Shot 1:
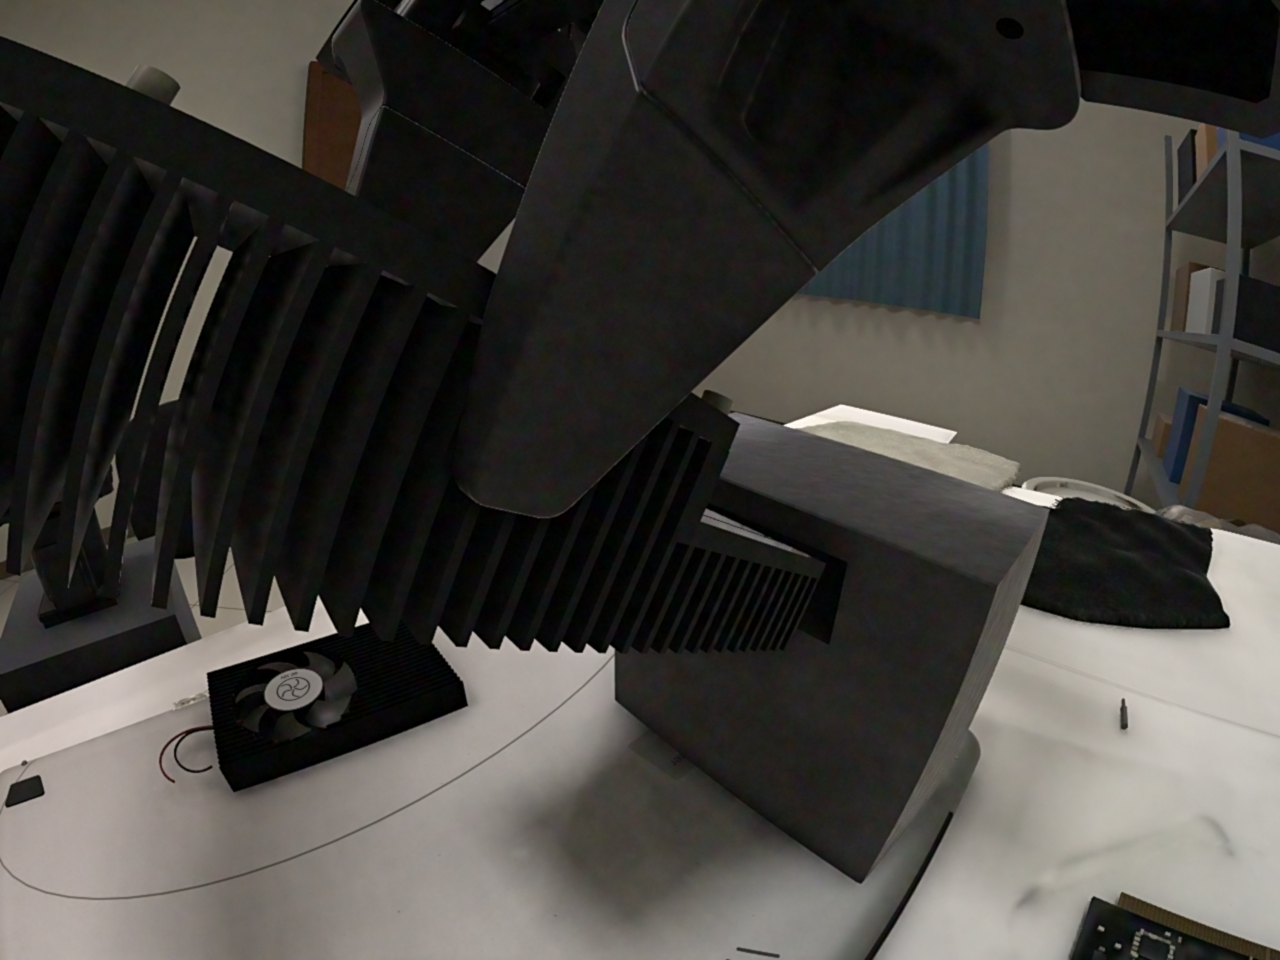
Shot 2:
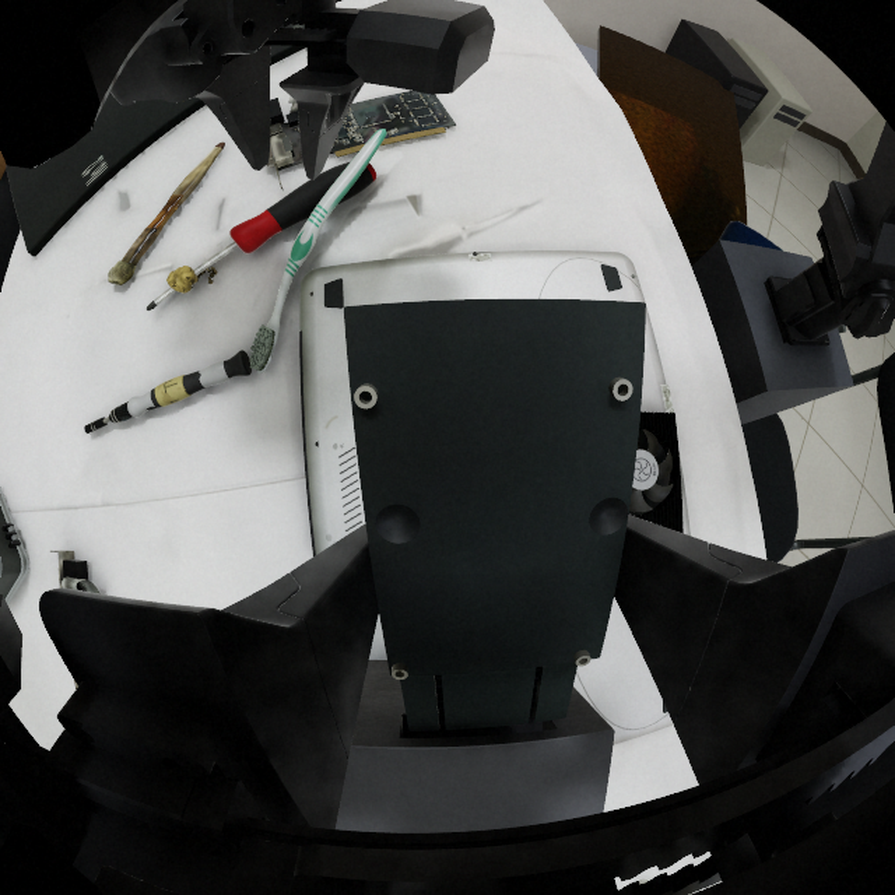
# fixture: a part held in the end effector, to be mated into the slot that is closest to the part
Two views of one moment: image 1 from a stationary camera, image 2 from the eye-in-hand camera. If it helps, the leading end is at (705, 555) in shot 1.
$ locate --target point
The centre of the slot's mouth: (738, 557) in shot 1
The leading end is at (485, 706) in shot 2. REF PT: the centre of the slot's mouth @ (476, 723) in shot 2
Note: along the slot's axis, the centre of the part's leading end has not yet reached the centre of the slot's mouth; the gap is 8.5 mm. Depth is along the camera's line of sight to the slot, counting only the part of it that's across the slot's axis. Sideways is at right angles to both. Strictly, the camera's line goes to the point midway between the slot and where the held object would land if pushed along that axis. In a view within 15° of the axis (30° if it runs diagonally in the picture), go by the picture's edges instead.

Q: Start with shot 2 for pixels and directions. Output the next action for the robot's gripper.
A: Tilt the part's back end 28° farther from the camera, pivoting on its leading end. Move the part 3.3 mm left and 1.6 mm farther from the camera. Then push it straight in.
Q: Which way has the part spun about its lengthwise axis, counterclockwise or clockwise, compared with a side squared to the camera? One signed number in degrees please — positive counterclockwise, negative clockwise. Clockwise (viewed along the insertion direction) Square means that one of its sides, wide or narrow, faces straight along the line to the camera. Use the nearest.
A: 7
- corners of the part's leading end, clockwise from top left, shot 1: (639, 478), (826, 563), (785, 650), (609, 548)
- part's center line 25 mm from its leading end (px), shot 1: (637, 538)
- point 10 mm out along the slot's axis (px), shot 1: (709, 570)
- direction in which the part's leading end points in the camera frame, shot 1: [0.62, 0.24, 0.74]
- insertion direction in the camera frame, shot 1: [0.76, -0.21, 0.61]
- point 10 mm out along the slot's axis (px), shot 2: (477, 701)
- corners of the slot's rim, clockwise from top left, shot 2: (401, 713), (543, 707), (557, 728), (399, 737)
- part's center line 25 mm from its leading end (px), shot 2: (487, 663)
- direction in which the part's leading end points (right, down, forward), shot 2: [0.04, 0.94, 0.33]
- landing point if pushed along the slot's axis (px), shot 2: (485, 725)
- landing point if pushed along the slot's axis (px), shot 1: (729, 545)
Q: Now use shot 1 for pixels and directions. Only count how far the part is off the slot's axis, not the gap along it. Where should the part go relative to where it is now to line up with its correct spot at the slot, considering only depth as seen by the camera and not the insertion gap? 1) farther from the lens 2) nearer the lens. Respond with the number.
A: 2
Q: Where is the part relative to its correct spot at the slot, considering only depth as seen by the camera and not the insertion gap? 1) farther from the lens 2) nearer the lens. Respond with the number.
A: 1
